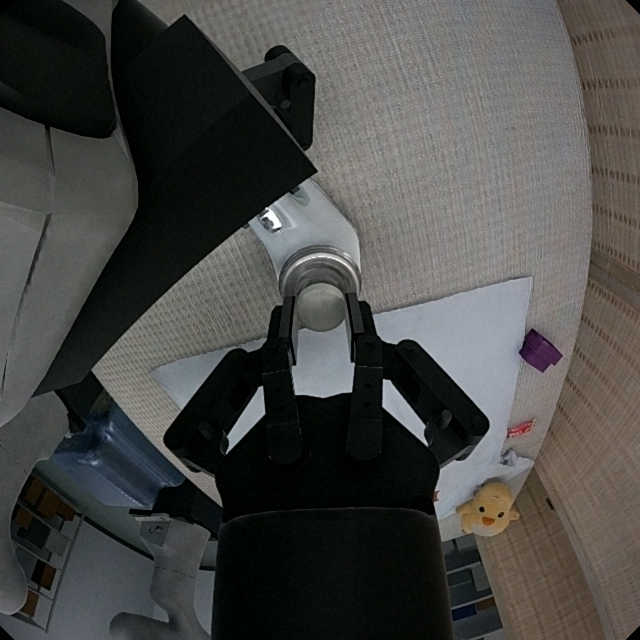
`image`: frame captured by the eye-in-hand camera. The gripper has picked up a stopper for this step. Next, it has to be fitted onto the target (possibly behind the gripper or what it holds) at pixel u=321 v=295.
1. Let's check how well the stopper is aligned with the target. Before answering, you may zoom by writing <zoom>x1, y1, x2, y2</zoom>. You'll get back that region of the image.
<zoom>270, 250, 370, 350</zoom>
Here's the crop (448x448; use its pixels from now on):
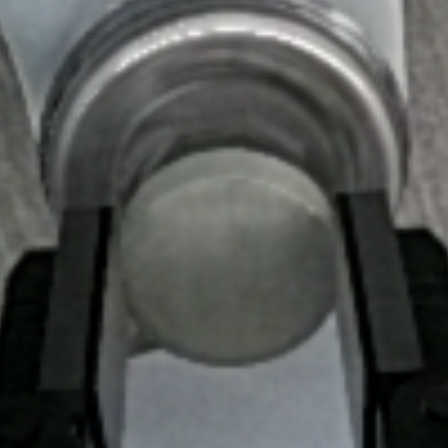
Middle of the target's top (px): [228, 203]
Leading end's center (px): [228, 246]
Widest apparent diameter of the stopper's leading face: 219 px
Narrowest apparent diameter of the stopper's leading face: 185 px
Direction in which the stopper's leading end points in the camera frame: [-0.01, -0.57, 0.82]
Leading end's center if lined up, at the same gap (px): [229, 220]
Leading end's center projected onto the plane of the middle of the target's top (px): [227, 228]
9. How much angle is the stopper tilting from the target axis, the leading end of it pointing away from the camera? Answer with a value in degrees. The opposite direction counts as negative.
-4.1
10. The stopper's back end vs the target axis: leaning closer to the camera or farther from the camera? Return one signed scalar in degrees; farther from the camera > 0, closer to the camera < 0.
4.1
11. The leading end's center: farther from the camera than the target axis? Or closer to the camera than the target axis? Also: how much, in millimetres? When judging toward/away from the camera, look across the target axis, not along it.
3.9 mm farther
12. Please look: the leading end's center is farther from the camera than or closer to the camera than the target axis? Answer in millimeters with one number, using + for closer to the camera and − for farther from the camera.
-3.9
